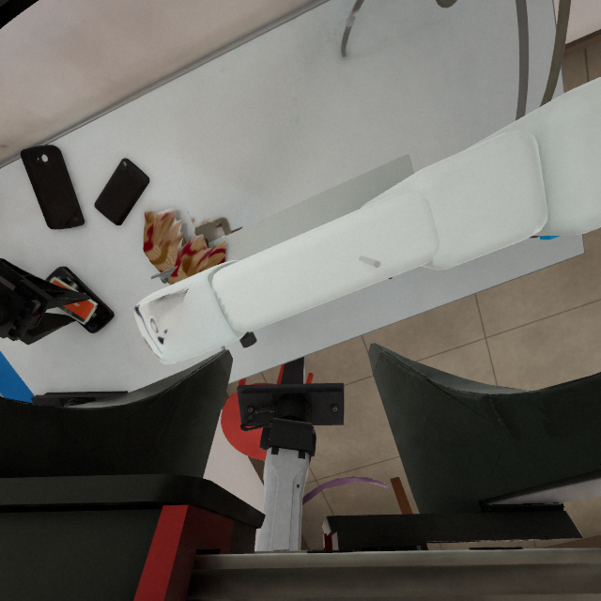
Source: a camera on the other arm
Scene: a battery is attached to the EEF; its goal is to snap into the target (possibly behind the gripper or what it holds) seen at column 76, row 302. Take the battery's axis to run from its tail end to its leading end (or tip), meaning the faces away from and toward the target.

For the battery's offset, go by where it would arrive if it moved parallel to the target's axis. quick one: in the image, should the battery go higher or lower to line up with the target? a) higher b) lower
b

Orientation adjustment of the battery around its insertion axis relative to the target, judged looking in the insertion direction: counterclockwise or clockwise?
clockwise

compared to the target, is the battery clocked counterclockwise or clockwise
counterclockwise

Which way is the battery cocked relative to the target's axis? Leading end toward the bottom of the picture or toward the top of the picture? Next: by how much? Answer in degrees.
Up, 4°

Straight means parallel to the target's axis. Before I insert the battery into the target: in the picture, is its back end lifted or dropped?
Dropped

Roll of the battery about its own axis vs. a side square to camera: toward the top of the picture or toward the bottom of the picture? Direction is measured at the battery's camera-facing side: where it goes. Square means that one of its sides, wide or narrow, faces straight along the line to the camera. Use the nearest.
Up

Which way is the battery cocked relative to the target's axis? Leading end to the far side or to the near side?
Far side

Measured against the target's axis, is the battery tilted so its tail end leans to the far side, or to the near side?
Near side

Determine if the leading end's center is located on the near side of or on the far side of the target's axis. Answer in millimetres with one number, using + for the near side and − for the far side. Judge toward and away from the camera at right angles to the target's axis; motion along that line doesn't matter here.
-3
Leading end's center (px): [70, 300]
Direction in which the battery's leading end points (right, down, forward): [-0.04, -0.31, 0.95]
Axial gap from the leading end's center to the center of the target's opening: 7 mm
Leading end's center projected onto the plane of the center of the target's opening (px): [74, 300]
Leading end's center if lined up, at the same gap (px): [73, 302]
